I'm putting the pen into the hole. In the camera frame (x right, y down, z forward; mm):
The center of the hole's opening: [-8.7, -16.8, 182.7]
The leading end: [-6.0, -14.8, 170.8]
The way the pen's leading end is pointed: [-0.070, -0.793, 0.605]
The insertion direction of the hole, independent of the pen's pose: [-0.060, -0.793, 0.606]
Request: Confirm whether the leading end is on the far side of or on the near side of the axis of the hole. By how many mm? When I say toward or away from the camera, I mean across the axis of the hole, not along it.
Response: Near side, 8.2 mm
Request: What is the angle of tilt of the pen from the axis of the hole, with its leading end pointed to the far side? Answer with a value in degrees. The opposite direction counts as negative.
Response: -0.1
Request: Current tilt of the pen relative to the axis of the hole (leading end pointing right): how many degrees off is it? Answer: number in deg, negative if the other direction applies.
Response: -0.6
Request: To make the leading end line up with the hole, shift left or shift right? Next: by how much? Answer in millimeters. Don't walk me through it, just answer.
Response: Left, 2.2 mm
